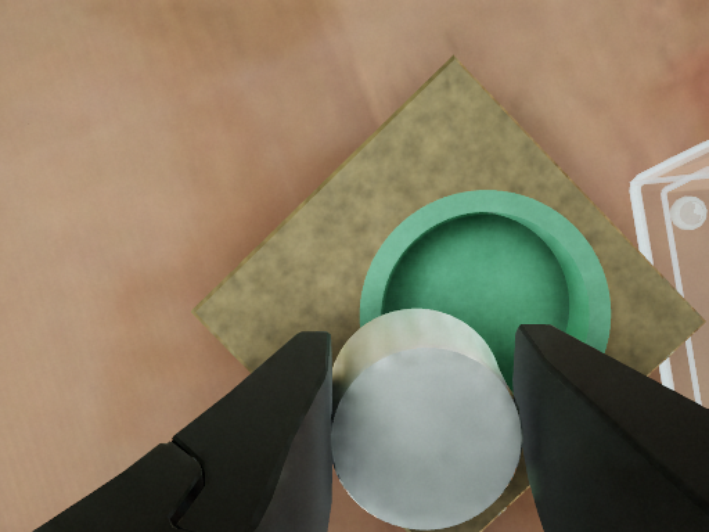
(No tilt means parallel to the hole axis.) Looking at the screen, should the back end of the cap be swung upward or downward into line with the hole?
upward
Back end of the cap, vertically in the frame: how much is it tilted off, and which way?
5.0°, down
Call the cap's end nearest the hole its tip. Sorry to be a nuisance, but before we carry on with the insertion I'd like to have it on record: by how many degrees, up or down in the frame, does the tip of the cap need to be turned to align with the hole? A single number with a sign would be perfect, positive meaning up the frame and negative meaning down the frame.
-5.0°
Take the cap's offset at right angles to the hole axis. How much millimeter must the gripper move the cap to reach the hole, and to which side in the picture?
9.9 mm to the right
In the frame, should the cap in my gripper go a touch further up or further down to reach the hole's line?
up
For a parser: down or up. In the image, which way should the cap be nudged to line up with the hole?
up
